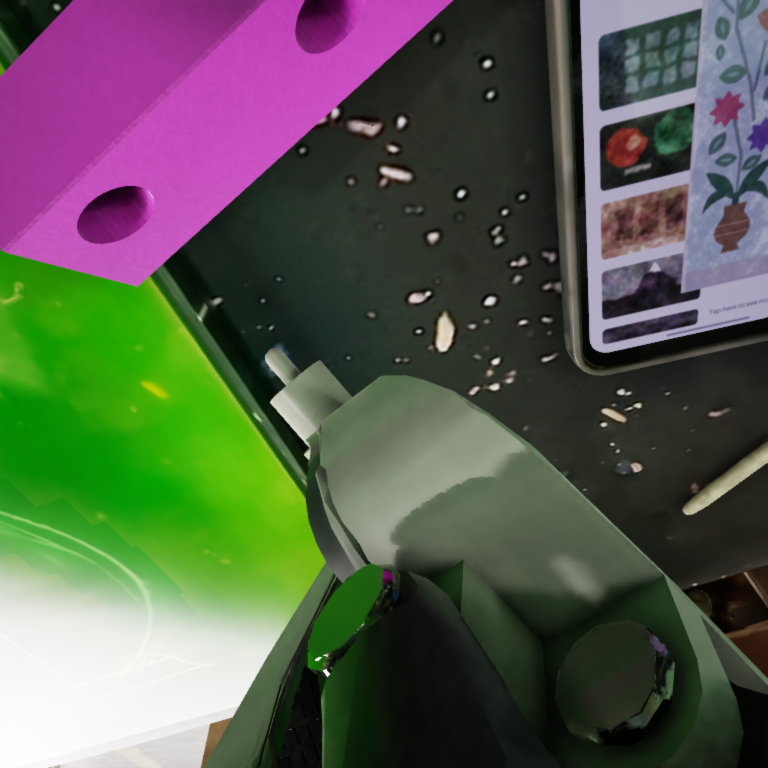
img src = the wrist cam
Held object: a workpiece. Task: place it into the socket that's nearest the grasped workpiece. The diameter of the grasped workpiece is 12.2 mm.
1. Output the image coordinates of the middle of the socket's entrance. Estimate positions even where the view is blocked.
(117, 215)
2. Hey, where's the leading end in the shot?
(268, 350)
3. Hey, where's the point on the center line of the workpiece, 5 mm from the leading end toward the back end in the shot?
(290, 375)
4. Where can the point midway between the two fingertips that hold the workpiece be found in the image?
(438, 512)
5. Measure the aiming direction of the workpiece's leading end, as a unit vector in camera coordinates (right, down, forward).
[-0.65, -0.76, -0.04]
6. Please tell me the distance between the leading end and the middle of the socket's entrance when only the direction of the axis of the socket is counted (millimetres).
34.6 mm
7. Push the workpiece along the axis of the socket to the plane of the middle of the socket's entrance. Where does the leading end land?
(140, 177)
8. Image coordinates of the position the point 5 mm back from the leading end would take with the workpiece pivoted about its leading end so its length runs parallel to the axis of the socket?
(288, 376)
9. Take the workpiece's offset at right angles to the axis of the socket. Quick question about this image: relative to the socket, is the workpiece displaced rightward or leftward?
It's displaced rightward.
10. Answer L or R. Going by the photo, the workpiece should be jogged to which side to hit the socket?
L
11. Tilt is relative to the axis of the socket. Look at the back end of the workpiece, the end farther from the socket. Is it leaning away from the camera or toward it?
Away
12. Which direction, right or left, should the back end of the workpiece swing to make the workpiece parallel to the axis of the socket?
Left
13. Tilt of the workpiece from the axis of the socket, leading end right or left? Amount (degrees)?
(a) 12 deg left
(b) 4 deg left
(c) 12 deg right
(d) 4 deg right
b
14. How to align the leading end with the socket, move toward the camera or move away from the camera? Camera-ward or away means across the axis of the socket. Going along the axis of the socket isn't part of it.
Away
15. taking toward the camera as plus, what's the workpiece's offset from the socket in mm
+5.4 mm
